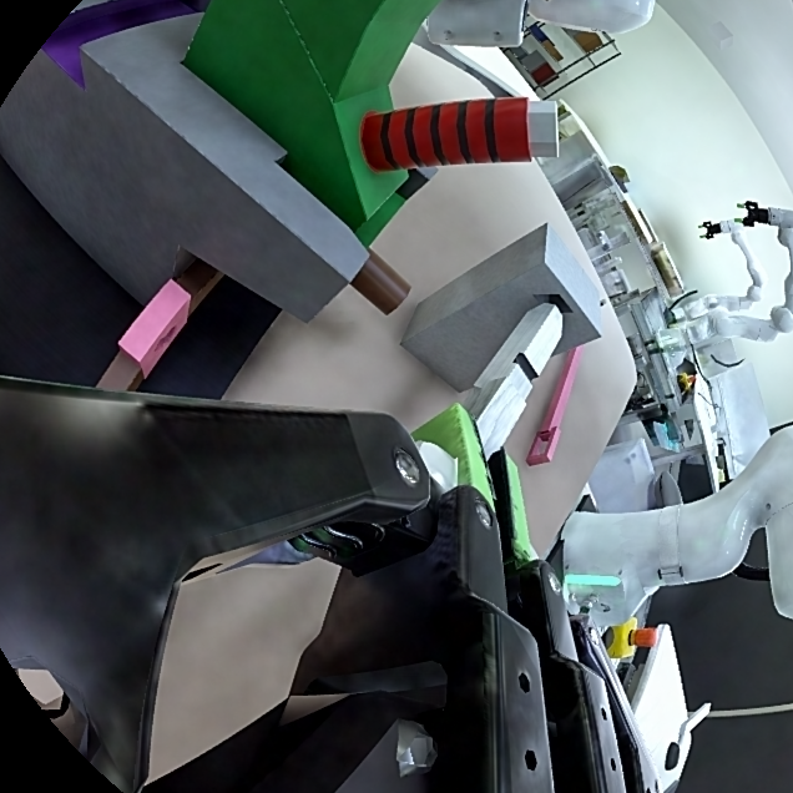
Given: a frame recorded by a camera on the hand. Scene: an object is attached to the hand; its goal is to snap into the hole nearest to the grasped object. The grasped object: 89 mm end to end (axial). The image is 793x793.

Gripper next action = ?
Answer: Swing the object's tail end 16° right and 8° away from the camera, pivoting on its leading end. Then push it straight in.
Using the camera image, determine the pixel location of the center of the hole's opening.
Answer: (553,303)
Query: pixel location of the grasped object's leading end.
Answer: (553,309)
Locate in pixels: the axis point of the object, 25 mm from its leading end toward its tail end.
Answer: (533,341)
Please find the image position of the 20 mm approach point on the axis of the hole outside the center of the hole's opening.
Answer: (551,335)
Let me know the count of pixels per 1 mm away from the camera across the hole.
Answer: 1.8
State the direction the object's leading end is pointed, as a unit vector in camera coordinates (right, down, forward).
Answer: [0.49, -0.63, 0.61]
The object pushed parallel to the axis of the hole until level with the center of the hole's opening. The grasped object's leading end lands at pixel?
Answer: (553,304)
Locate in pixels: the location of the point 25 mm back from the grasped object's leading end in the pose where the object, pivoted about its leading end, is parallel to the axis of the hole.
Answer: (550,351)
